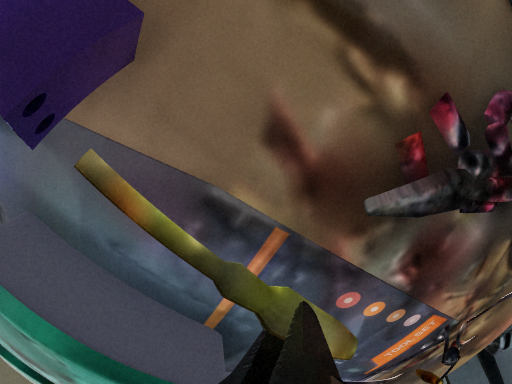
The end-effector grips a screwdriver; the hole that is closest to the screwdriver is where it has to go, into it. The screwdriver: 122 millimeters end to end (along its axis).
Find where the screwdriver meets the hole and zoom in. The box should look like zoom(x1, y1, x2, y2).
zoom(0, 70, 200, 270)
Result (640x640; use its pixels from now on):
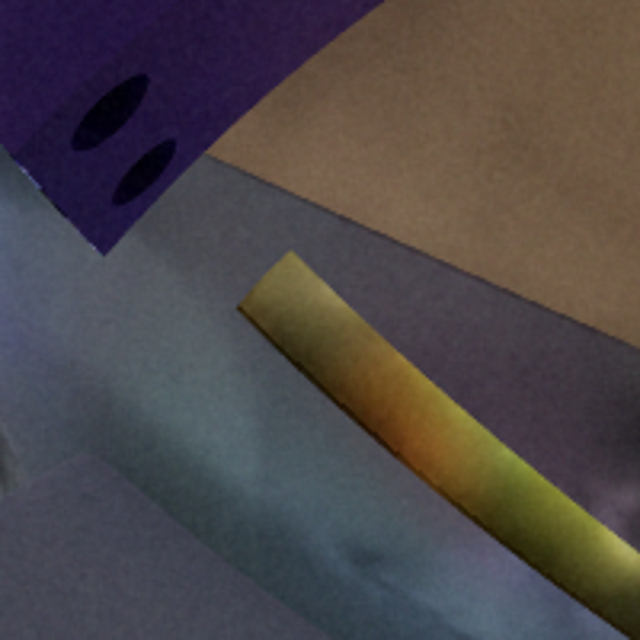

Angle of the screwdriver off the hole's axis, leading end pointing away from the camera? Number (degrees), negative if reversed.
-1

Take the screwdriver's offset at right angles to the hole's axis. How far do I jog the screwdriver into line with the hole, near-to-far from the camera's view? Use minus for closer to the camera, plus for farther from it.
-2.0 mm

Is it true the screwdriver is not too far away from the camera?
No

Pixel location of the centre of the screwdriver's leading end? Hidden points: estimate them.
[261, 277]

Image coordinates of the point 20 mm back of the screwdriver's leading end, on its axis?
[442, 447]

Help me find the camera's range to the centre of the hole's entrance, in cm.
7.2 cm

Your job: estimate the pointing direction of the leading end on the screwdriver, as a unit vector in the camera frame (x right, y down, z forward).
[-0.69, -0.65, -0.31]

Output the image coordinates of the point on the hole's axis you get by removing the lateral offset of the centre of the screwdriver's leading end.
[255, 272]

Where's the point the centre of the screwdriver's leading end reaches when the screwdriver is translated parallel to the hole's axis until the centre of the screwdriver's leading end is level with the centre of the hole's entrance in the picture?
[119, 122]
